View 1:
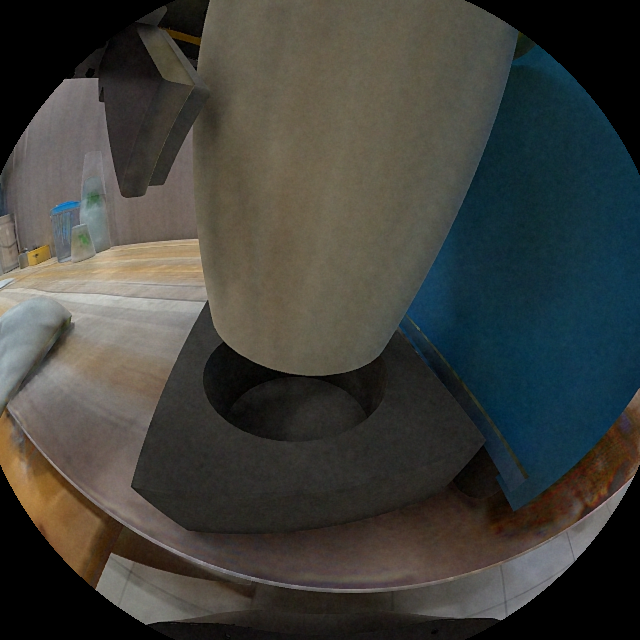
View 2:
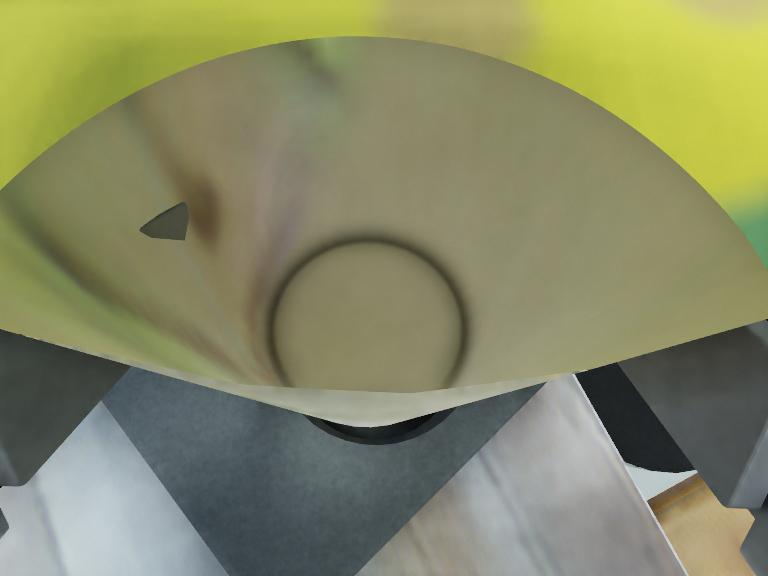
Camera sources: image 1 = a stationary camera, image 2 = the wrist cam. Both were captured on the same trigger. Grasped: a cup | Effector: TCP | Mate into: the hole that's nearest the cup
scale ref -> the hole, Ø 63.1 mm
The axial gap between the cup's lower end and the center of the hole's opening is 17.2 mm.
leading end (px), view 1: (301, 315)
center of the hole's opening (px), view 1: (295, 363)
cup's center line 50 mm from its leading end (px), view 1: (333, 145)
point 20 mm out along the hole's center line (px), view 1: (295, 310)
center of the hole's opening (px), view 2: (377, 335)
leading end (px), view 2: (367, 323)
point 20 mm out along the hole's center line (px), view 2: (378, 322)
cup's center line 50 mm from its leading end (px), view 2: (369, 221)
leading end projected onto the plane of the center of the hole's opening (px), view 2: (367, 334)
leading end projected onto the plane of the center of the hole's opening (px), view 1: (300, 359)
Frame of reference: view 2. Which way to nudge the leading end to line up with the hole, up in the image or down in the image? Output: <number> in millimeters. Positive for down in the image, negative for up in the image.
0.4
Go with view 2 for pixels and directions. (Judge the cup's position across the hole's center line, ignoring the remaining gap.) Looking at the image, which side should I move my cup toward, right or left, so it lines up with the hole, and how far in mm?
Right, 2.8 mm
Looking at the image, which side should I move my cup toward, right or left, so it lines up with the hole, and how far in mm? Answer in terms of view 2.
Right, 2.8 mm
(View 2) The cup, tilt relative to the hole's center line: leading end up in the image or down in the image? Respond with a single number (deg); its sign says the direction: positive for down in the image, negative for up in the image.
9
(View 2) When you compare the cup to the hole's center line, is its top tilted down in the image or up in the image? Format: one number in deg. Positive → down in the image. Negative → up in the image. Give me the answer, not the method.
-9
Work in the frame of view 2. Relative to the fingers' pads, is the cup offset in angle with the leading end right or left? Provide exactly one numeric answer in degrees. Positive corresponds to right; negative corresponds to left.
-3
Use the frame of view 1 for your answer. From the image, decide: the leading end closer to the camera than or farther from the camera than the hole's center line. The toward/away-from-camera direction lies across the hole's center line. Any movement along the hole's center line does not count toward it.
farther
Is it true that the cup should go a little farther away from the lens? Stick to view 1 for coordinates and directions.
No
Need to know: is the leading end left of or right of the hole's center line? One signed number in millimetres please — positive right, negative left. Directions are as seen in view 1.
1.9
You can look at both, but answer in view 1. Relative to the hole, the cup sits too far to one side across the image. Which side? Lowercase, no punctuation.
right
